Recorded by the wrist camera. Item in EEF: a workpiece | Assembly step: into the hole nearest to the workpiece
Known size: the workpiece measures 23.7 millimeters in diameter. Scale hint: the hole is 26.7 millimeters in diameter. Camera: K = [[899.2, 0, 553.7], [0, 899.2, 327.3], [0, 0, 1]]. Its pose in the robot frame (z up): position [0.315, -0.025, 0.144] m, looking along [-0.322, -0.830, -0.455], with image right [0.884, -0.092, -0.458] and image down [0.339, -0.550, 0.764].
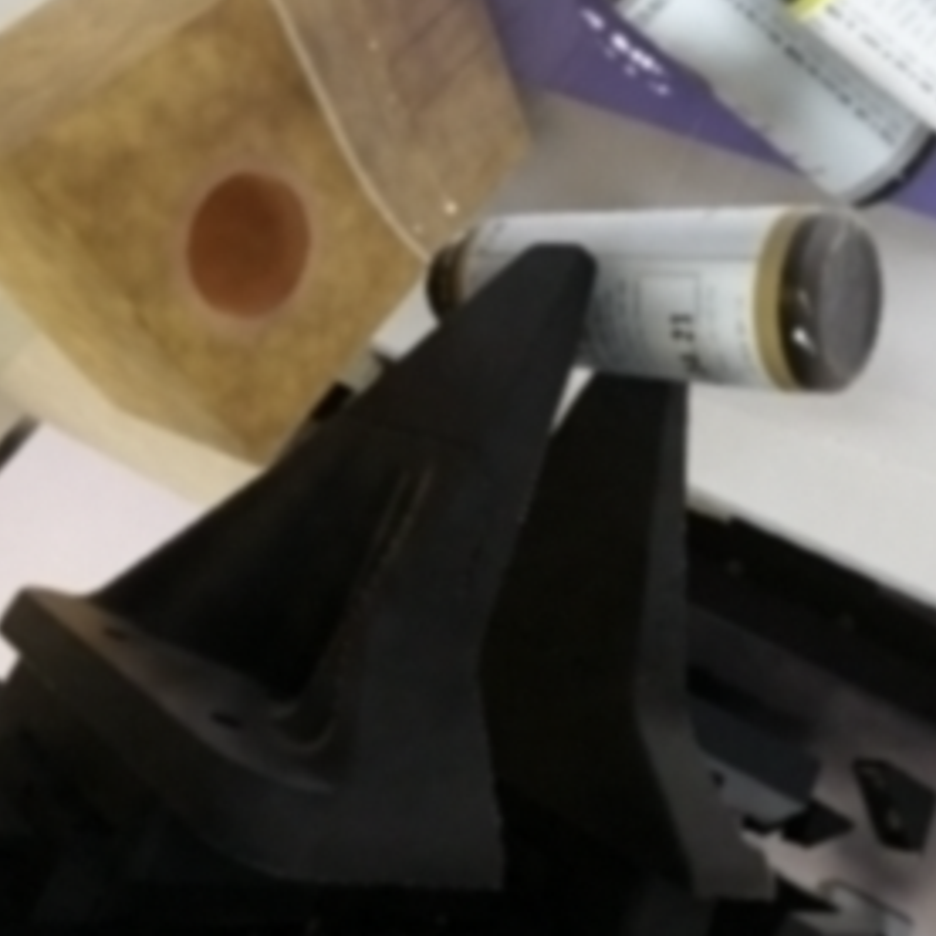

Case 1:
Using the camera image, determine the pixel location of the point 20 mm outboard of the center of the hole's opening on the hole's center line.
x=332, y=264

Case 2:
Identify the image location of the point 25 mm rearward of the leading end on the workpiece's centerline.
x=571, y=291

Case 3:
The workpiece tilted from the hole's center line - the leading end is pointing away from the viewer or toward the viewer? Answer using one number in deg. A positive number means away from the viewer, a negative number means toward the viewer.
11

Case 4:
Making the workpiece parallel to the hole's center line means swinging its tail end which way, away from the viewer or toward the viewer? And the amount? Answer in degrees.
11° away

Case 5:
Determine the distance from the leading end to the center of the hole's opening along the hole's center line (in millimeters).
35.5

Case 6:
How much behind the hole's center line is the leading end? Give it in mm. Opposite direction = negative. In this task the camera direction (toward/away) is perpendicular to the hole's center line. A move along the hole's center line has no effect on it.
15.4

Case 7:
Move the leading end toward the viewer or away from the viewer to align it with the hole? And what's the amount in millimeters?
15.4 mm toward

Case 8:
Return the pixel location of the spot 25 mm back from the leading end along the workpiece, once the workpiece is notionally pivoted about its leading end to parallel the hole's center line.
x=584, y=313

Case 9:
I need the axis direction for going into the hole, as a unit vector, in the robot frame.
[-0.97, -0.24, 0.00]

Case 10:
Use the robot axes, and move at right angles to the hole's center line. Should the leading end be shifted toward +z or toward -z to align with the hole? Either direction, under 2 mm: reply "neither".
+z

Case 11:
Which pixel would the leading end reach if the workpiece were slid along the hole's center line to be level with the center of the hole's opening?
x=316, y=254

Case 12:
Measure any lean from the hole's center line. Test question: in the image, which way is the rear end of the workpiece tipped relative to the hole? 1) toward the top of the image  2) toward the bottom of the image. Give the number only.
1

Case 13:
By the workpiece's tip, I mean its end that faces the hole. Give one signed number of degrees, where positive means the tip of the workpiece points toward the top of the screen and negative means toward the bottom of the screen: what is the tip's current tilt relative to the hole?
-7

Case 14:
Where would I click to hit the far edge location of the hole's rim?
x=307, y=258

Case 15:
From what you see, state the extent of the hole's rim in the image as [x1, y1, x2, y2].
[188, 171, 309, 319]

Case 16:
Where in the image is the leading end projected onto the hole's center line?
x=401, y=280

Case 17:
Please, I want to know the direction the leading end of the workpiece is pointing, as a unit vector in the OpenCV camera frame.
[-0.75, -0.06, 0.66]

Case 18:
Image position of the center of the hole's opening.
x=252, y=246

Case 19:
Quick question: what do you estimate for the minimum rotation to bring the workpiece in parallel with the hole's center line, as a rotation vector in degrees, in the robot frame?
[0, 0, -12]

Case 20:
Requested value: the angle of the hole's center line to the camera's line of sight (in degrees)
40

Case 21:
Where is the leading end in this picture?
x=460, y=286
